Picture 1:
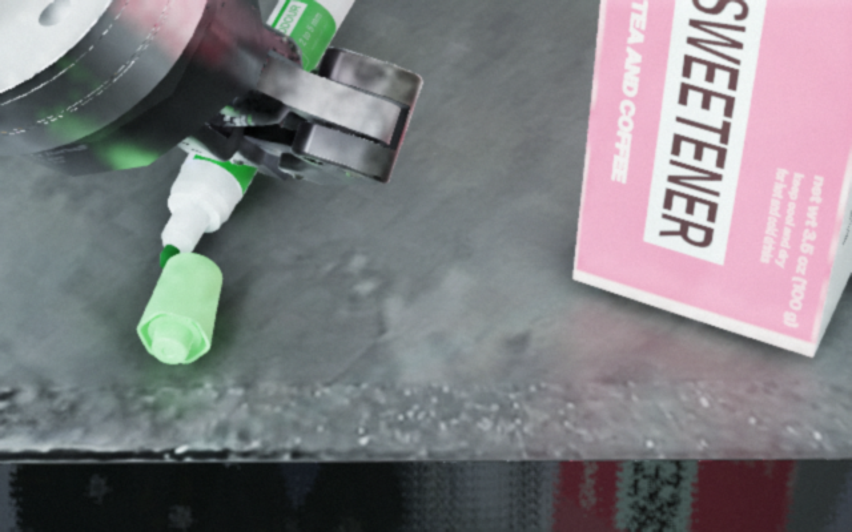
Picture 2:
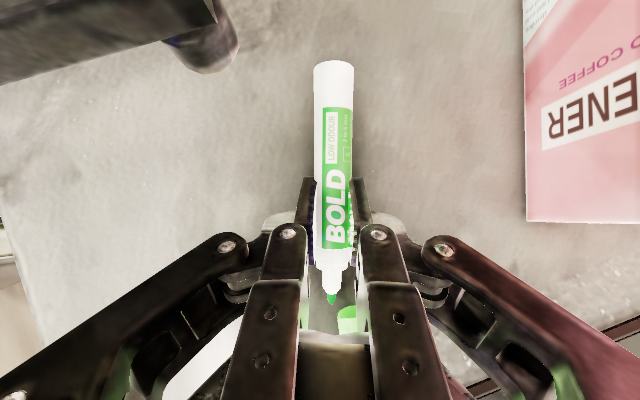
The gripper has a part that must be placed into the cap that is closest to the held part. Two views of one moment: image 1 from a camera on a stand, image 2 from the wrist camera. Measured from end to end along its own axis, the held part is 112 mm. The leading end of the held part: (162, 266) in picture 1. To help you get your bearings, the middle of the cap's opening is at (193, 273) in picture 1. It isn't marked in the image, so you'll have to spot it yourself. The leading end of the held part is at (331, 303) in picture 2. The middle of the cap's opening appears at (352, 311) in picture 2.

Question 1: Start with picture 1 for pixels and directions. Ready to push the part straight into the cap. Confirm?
Not yet. Tilt the part's rear end 10° left and 11° away from the camera, pivoting on its leading end. Move the part 8 mm right and 6 mm towards the camera. Then slide it straight in.
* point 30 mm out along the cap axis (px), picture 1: (218, 194)
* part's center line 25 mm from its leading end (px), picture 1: (203, 196)
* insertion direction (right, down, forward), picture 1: [-0.16, 0.70, -0.70]
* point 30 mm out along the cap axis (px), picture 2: (338, 249)
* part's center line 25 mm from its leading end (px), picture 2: (331, 254)
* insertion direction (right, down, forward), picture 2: [0.21, 0.98, -0.07]
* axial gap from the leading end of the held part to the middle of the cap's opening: 4 mm
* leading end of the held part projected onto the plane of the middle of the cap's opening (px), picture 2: (333, 312)
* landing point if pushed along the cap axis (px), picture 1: (159, 278)
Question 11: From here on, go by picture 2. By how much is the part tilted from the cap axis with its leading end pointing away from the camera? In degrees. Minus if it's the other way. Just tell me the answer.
9
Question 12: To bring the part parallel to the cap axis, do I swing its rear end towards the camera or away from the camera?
away
